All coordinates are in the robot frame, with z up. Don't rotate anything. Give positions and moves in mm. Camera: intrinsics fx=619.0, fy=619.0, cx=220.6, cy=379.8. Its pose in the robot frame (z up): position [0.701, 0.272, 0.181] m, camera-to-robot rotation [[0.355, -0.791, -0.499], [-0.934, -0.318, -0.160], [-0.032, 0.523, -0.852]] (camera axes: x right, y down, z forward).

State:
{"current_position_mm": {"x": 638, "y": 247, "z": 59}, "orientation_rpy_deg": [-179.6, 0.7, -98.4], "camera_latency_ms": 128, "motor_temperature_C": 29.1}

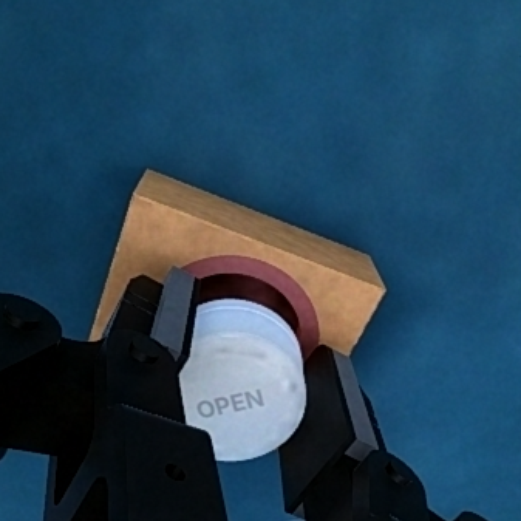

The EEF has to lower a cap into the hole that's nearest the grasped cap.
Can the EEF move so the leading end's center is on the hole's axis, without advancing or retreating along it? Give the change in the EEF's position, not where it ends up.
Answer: {"x": 3, "y": 1, "z": 0}
